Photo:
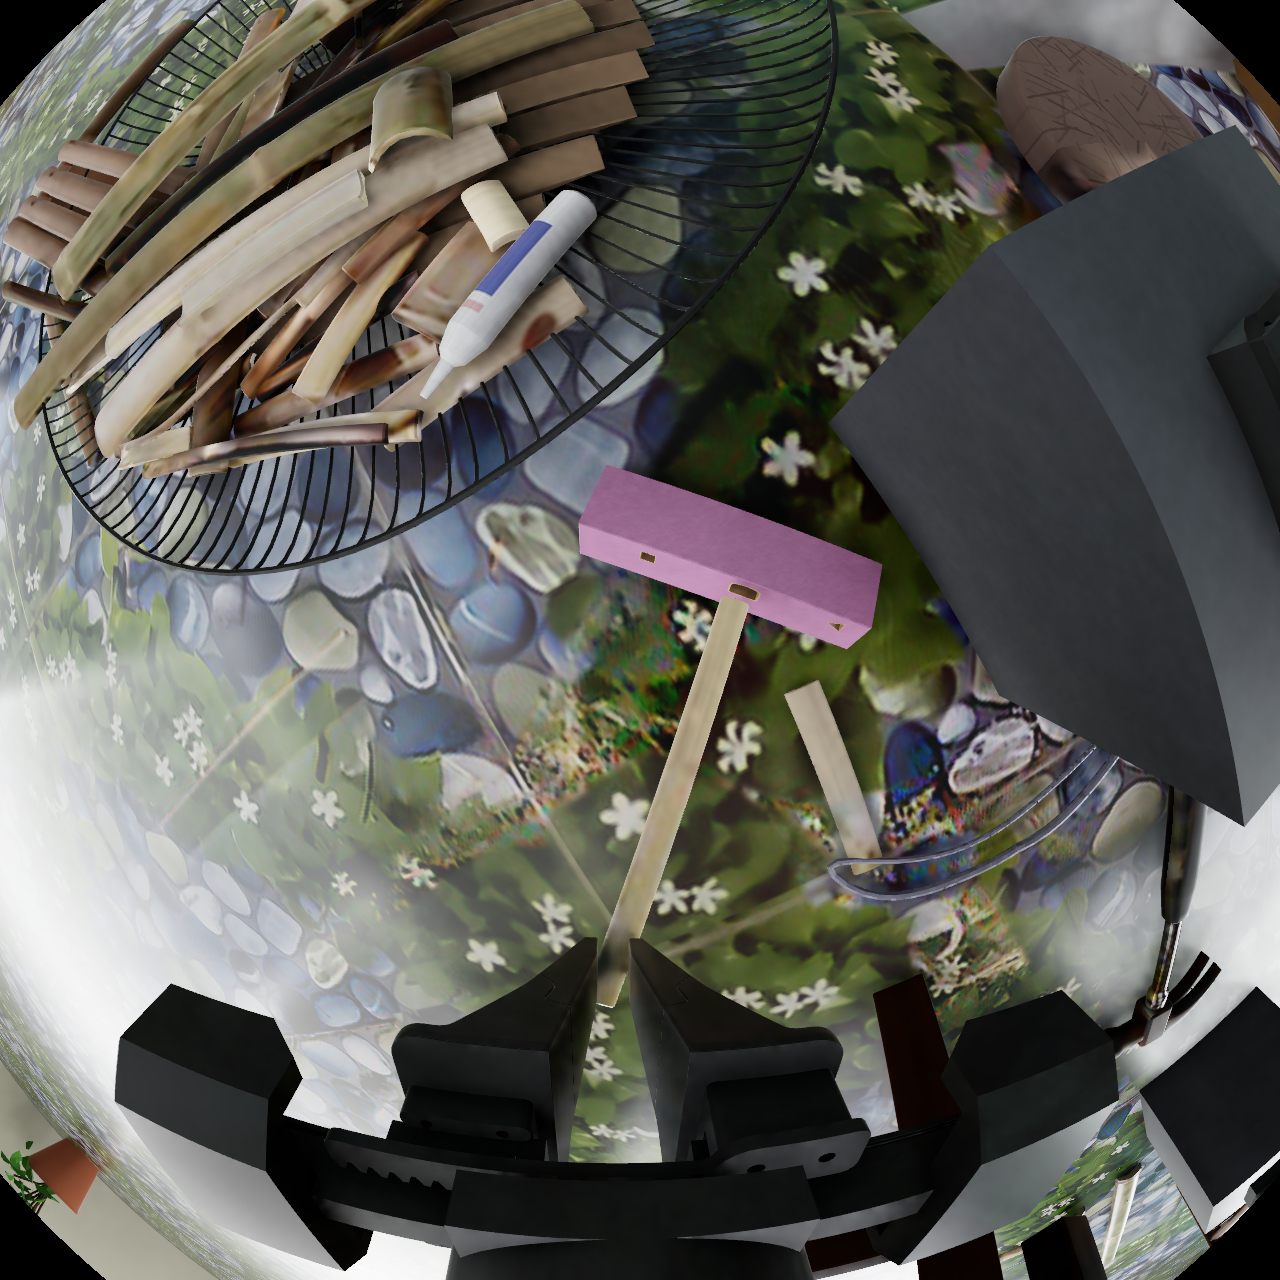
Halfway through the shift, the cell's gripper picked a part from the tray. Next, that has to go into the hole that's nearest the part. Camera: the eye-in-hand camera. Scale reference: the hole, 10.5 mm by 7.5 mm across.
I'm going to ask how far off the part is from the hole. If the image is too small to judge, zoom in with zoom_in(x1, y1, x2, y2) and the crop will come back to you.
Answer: zoom_in(650, 520, 840, 710)
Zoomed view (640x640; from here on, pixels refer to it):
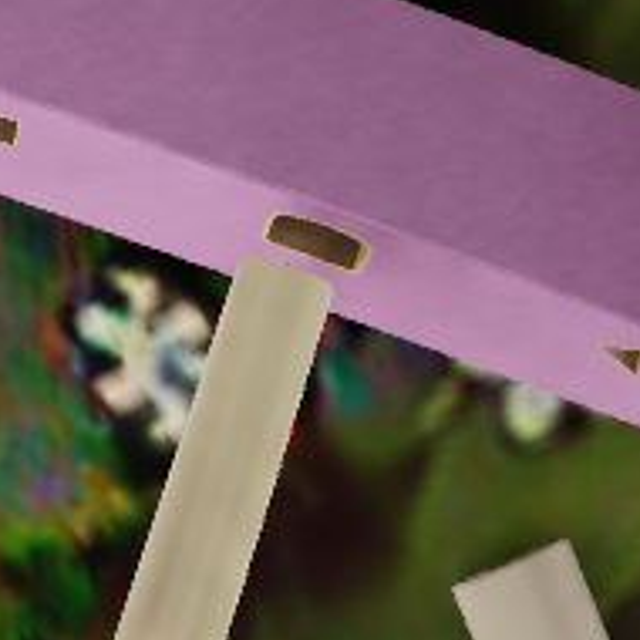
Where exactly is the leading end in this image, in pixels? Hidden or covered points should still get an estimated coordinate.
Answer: [287, 273]
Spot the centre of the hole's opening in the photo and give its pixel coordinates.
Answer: [317, 241]
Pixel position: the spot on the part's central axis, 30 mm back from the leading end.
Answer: [203, 543]
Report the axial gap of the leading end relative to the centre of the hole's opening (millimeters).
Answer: 7.9 mm
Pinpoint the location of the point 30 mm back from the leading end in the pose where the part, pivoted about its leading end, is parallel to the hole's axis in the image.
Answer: [202, 543]
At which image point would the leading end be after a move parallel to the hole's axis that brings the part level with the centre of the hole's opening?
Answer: [307, 208]
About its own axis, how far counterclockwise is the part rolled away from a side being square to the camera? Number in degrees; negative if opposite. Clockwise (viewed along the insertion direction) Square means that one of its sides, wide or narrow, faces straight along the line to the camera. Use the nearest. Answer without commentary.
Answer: -6.9
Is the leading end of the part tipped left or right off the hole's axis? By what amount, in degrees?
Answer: left, 0.3°
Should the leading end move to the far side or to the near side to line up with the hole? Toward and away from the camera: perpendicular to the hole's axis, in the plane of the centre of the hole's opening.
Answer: far side
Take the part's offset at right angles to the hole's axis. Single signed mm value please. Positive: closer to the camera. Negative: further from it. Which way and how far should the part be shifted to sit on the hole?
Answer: -6.1
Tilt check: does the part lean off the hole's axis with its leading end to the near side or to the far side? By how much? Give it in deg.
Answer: far side, 0.2°
